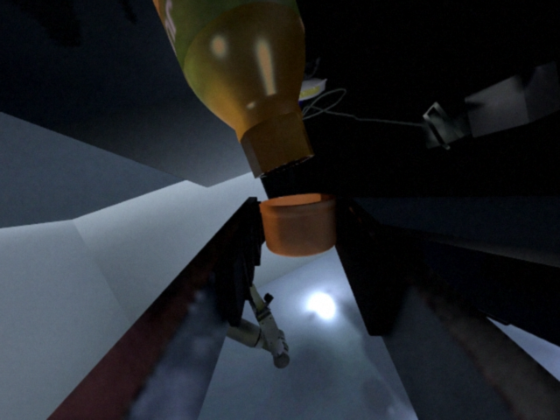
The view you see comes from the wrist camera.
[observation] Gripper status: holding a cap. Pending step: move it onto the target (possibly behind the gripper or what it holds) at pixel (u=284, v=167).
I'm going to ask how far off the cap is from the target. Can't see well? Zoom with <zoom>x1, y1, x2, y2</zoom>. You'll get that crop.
<zoom>210, 130, 350, 270</zoom>
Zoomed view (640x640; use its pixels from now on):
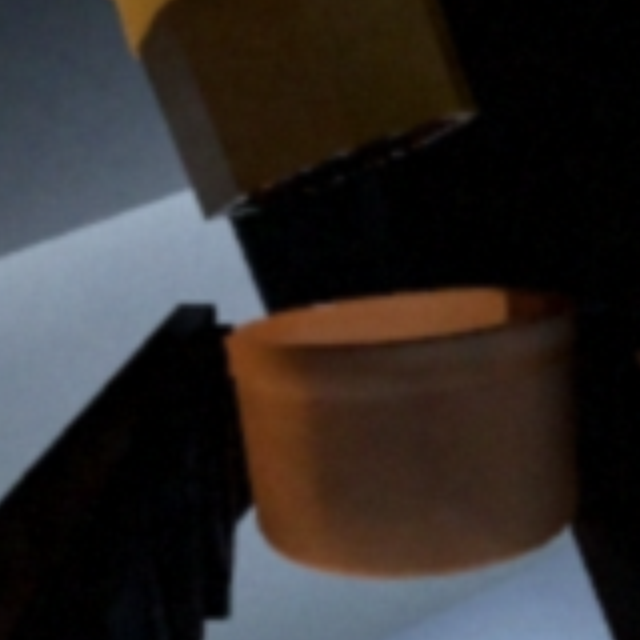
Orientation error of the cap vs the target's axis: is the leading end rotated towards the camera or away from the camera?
Towards
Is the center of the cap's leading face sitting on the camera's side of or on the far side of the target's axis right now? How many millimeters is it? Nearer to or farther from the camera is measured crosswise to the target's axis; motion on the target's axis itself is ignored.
Unclear from this view: probably between 9 mm to the camera's side and 12 mm to the far side. A closer look or another angle would help.
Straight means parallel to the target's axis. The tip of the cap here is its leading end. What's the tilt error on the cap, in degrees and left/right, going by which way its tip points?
14° right
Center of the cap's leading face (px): (395, 315)
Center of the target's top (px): (341, 169)
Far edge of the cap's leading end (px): (389, 295)
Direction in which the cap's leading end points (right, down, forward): [-0.11, -0.98, -0.19]
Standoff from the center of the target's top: 14 mm
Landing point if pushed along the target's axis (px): (341, 169)
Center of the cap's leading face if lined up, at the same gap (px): (395, 315)
